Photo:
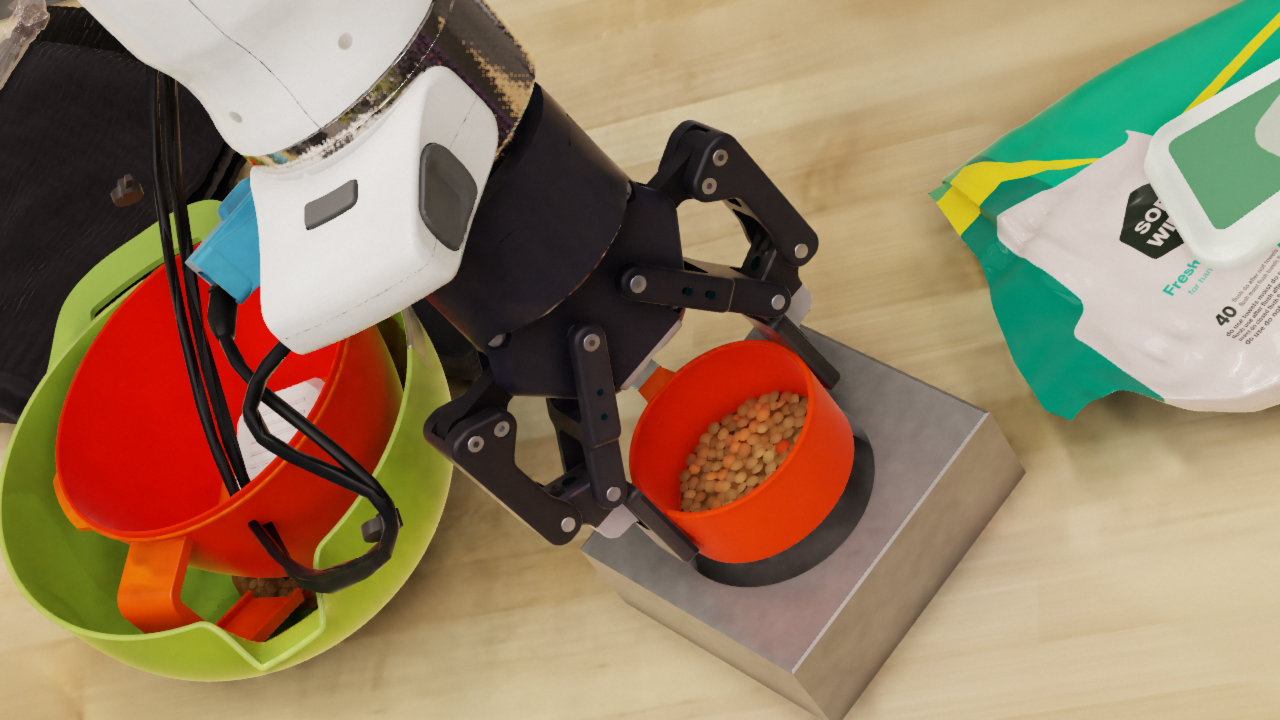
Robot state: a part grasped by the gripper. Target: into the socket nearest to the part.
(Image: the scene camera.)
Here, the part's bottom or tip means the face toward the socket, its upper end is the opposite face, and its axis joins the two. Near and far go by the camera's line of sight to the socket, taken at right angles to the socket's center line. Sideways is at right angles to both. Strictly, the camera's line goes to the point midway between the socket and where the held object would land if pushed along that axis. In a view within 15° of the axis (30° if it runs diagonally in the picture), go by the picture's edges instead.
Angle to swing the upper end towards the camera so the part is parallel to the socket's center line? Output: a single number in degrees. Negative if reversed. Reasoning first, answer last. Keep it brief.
Bottom at [765, 476]
30 mm back along its center line: [723, 431]
If it were straight, that would be at [731, 432]
The difference has a component of 6.0 px further from the camera
At about 2.17 px/mm, that's 6.0 / 2.17 = 2.8 mm
Its upper end leans asin(2.8 / 30) = 5° that way, so its bottom points nearer to the camera
Final answer: 5
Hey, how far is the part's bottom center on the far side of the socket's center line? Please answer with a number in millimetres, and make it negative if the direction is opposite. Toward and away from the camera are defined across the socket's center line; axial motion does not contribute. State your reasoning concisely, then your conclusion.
Bottom at [765, 476], socket at [771, 490]
Gap along the axis ≈ 6.2 mm
Pushed straight in, it lands at [771, 485]
Its miss has a component of 3.5 px further from the camera
Scale that way ≈ 2.16 px/mm
Offset = 3.5 / 2.16 = 1.6 mm
Final answer: 1.6
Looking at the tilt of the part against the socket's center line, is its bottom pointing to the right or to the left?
right
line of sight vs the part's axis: 45°
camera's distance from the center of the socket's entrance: 96.6 cm
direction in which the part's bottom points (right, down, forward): [0.51, 0.56, 0.66]
